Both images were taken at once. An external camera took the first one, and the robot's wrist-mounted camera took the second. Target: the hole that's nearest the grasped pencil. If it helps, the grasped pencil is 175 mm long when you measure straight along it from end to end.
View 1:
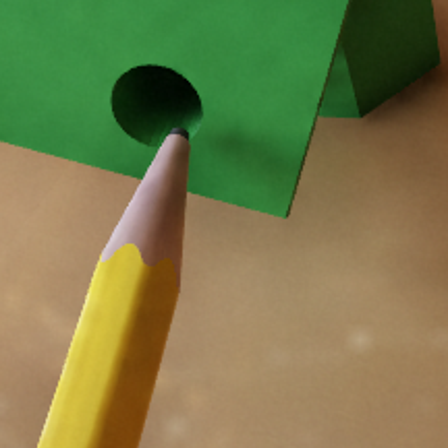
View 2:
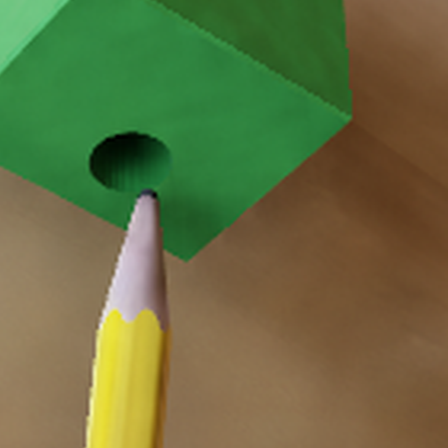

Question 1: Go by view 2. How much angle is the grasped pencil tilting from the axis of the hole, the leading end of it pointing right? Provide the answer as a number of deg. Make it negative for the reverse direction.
5
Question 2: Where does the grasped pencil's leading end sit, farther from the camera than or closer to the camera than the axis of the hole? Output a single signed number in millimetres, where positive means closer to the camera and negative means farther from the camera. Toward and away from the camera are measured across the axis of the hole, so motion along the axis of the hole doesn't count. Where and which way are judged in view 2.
-2.0
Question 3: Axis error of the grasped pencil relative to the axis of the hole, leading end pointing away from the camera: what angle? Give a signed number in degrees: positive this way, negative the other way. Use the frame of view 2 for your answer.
-10
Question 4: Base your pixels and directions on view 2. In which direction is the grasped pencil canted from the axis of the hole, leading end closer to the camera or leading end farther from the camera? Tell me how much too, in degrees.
closer, 10 degrees
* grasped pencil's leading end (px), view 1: (181, 131)
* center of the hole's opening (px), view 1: (156, 107)
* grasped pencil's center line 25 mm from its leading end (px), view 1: (108, 370)
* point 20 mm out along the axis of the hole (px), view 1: (92, 253)
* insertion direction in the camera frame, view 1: [0.21, -0.65, 0.73]
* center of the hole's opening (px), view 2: (130, 163)
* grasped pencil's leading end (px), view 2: (149, 190)
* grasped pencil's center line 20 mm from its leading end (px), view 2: (129, 364)
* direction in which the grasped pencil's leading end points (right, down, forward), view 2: [0.08, -0.86, 0.50]
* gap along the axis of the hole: 1.7 mm
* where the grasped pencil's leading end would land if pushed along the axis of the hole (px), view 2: (149, 177)
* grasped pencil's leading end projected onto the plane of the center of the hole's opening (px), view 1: (185, 120)
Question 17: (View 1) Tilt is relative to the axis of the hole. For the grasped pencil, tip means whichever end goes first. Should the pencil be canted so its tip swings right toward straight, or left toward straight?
Right
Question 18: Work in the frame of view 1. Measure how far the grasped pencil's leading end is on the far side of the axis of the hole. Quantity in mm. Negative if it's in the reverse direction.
0.0
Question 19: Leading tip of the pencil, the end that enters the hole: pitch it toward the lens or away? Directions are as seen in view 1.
Away
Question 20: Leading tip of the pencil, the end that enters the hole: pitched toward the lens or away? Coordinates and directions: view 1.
Toward the lens
